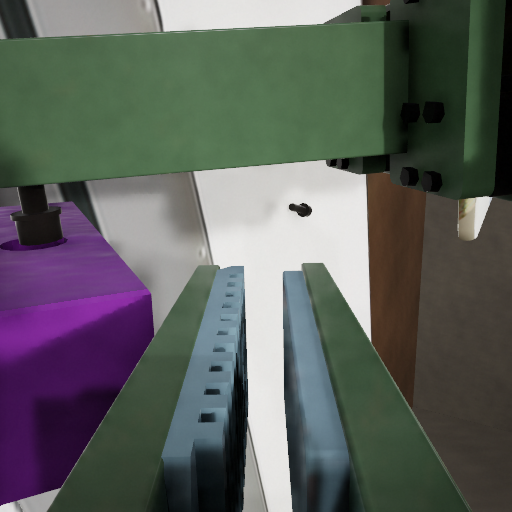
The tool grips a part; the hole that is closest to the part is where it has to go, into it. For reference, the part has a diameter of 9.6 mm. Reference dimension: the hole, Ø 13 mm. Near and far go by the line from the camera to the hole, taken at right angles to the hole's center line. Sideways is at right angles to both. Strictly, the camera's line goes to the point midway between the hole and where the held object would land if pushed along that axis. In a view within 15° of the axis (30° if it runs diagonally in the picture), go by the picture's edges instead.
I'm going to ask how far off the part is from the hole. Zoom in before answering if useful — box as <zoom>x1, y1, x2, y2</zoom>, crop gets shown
<zoom>0, 160, 140, 300</zoom>
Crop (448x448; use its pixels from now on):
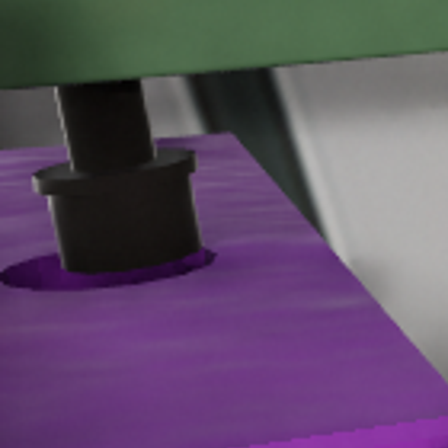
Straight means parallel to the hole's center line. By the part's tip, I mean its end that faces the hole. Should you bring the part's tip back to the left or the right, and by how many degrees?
The left, 4°
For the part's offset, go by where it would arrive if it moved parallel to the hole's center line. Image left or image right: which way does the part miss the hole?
Image right
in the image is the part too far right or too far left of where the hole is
too far right
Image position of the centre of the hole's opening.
x=109, y=265
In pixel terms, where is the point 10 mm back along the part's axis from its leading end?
x=101, y=99
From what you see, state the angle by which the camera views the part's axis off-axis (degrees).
79 deg
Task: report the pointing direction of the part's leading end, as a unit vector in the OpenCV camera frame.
[0.09, 0.96, 0.28]
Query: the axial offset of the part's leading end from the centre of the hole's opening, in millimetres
0.5 mm
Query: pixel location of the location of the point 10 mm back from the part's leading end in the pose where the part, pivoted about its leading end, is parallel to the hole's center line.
x=114, y=98
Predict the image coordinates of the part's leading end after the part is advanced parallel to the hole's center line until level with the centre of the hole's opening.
x=135, y=264
